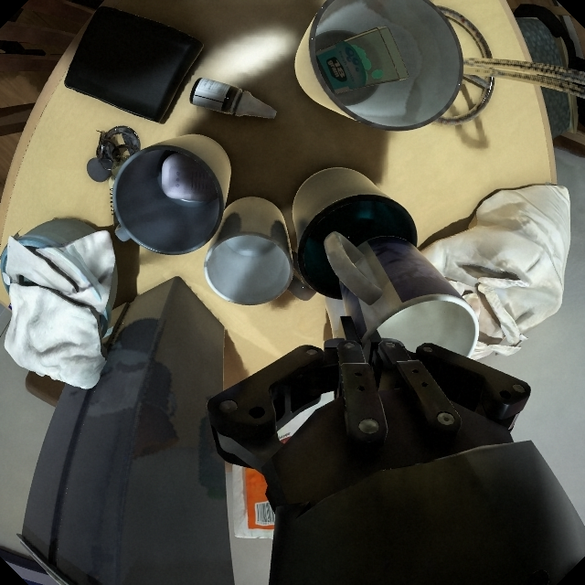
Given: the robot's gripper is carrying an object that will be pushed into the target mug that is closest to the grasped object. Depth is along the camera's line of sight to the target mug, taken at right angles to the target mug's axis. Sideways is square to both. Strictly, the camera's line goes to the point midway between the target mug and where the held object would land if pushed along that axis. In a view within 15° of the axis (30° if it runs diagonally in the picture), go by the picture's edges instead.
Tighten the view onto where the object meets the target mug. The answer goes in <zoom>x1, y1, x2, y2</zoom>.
<zoom>210, 130, 500, 420</zoom>
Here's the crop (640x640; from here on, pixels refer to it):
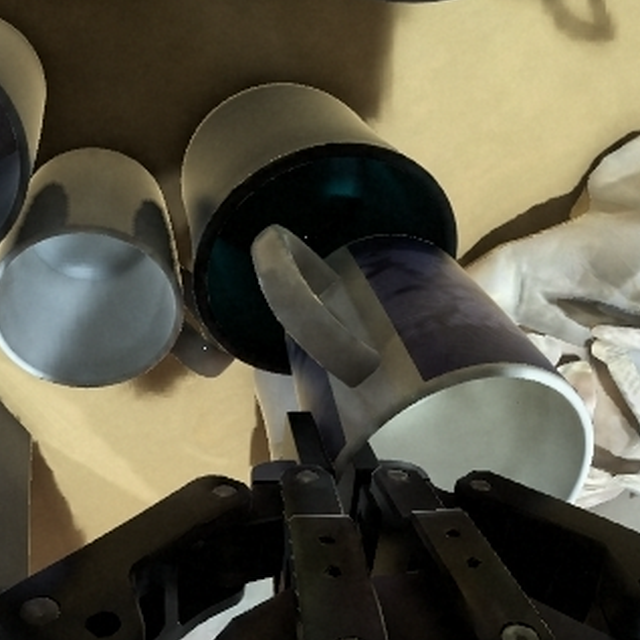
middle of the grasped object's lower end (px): [381, 327]
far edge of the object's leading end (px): [415, 396]
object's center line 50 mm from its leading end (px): [420, 401]
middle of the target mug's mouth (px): [333, 276]
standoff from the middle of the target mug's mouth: 10.2 mm
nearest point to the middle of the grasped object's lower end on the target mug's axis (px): [341, 292]
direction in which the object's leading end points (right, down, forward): [0.03, -0.51, 0.86]
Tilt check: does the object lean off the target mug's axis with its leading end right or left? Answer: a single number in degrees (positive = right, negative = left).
0
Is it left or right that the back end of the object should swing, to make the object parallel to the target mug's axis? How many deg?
0°
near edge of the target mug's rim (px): [275, 176]
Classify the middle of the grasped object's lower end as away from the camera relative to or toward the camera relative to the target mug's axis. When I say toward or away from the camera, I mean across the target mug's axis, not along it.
away
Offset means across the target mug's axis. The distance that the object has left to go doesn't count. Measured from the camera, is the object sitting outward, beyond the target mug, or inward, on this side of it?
Outward
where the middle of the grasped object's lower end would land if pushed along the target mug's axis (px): [373, 311]
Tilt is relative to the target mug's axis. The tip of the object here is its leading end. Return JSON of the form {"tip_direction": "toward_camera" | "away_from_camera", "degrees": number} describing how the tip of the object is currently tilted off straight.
{"tip_direction": "away_from_camera", "degrees": 13}
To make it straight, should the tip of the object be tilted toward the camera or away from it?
The tip should be tilted 13° toward the camera.
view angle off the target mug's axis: 38°
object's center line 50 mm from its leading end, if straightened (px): [430, 423]
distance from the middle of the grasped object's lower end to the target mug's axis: 25.7 mm
